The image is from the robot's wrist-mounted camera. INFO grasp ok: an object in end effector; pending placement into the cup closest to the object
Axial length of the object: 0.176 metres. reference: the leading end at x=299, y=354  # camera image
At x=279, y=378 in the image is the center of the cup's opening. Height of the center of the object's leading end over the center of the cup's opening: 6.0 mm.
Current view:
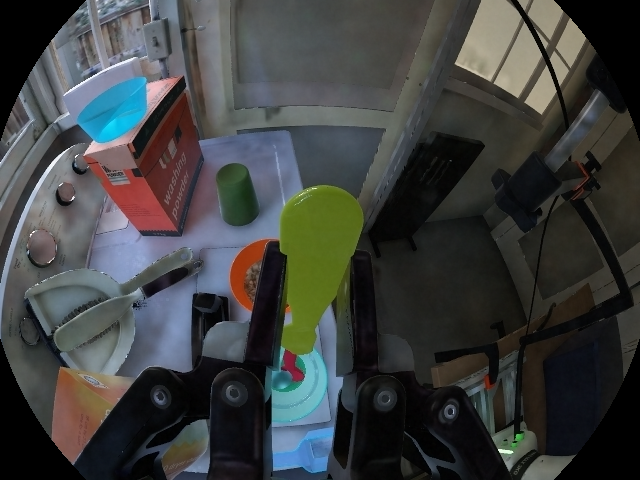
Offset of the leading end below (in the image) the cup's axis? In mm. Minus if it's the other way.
-23
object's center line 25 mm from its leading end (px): x=301, y=348
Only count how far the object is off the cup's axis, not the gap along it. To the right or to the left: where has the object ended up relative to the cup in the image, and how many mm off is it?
To the right, 17 mm
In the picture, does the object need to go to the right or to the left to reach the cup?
It needs to go to the left.
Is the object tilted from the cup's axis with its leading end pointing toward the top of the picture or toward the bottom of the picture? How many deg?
10° down
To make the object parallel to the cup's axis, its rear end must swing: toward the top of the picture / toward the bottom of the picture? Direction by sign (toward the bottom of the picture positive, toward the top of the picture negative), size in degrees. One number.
10
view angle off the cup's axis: 5°
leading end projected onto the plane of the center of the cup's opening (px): x=299, y=354
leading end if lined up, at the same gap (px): x=279, y=379
